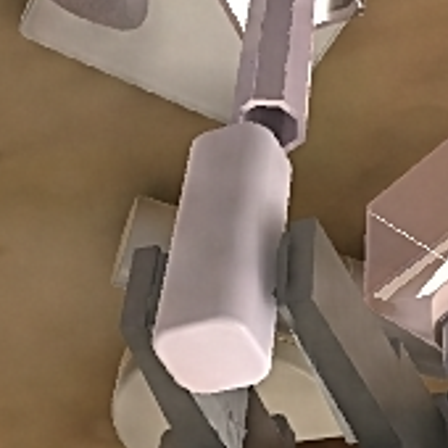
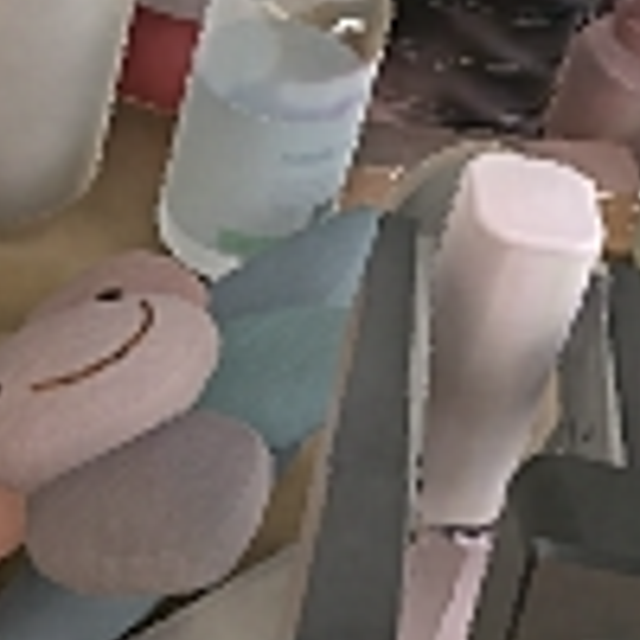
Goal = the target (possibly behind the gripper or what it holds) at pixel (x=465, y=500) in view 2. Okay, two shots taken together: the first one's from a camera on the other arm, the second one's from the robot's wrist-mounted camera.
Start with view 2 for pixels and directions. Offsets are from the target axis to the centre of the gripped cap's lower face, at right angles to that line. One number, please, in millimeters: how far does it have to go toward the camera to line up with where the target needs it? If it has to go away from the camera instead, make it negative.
-2.6 mm

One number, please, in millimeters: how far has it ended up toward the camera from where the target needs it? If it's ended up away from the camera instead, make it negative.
+2.6 mm

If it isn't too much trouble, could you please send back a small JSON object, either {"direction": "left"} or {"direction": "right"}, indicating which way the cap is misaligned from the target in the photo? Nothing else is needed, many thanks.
{"direction": "left"}
